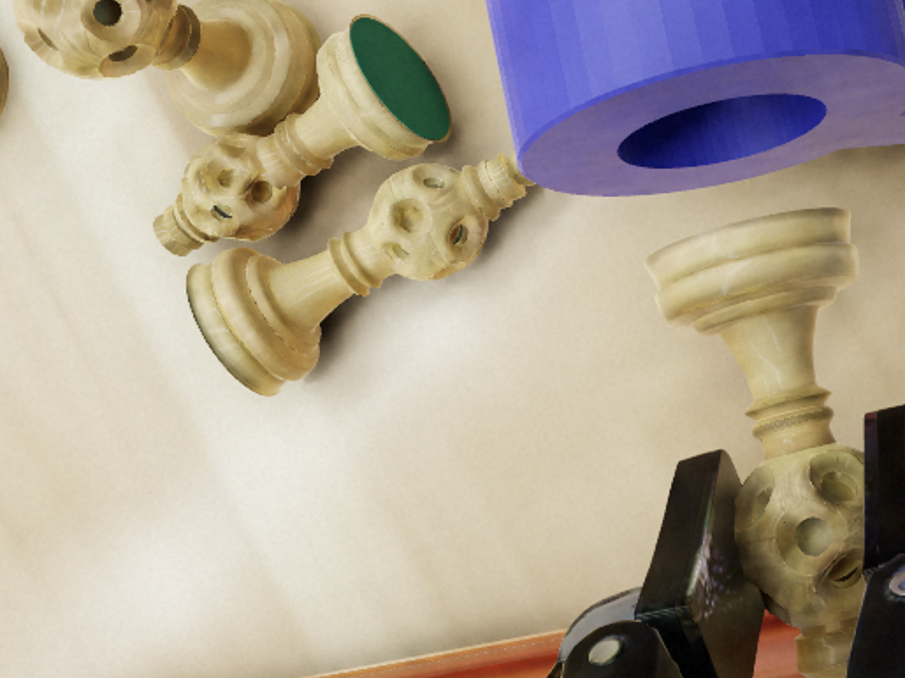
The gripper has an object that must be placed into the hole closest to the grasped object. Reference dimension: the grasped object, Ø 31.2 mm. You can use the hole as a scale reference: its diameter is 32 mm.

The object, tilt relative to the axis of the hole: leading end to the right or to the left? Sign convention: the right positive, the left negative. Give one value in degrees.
-1

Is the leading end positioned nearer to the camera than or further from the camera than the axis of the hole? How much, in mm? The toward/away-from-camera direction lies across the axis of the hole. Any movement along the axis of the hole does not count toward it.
2 mm nearer

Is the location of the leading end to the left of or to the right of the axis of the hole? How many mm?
0 mm

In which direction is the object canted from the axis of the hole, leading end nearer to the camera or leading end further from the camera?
nearer

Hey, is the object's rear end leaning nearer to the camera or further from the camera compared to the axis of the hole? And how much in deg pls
2° further

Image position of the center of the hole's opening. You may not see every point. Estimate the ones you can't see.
(722, 133)

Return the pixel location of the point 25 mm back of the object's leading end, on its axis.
(788, 405)

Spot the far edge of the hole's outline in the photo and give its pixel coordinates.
(729, 160)

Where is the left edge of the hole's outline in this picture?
(618, 156)

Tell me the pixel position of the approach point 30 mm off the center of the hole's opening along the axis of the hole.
(765, 326)

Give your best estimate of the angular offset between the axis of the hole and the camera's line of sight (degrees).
74

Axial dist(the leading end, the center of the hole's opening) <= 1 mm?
no

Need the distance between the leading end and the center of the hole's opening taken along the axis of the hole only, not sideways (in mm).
17

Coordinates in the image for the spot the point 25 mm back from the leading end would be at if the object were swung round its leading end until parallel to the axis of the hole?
(784, 405)

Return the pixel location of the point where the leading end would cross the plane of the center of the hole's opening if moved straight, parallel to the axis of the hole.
(723, 129)
